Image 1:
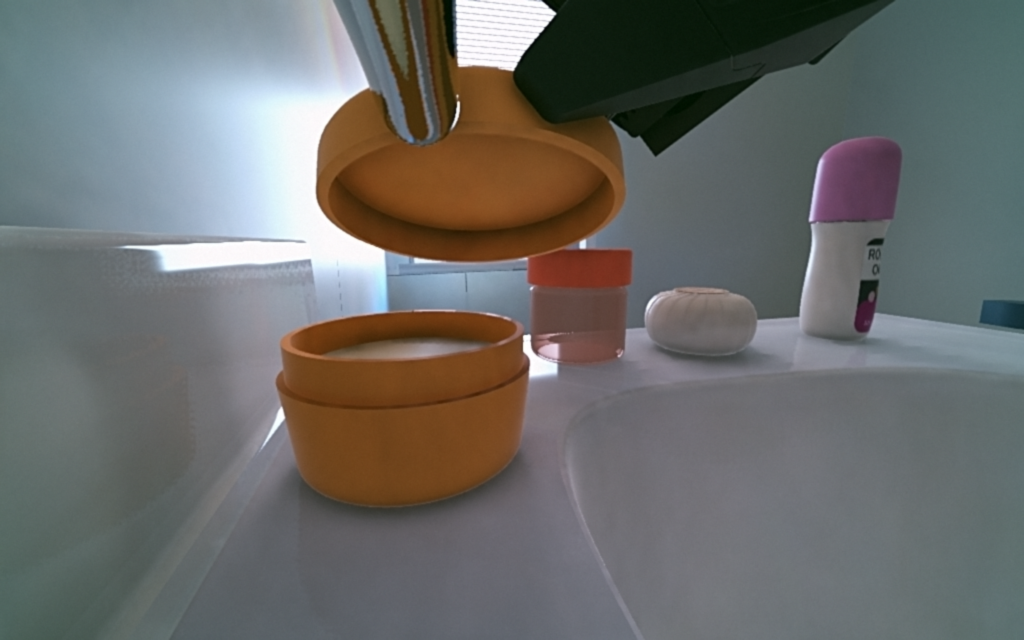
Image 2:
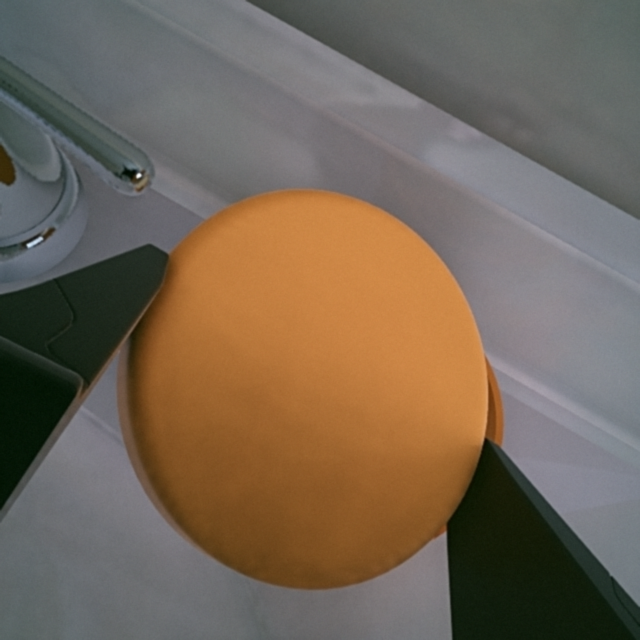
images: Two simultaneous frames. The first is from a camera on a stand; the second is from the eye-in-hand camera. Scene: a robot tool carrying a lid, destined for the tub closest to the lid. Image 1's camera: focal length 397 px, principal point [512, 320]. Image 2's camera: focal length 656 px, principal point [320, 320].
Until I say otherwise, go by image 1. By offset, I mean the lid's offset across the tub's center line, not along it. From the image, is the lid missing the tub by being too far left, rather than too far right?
No
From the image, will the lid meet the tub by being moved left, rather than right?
Yes
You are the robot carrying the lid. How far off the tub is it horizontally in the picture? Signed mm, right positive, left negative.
+18.7 mm
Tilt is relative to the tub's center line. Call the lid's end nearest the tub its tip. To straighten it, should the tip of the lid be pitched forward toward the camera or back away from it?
The tip should be pitched back away from the camera.
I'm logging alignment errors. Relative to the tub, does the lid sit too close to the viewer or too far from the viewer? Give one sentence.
It sits too close to the viewer.
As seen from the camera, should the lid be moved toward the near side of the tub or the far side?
far
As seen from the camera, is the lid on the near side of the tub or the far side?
near
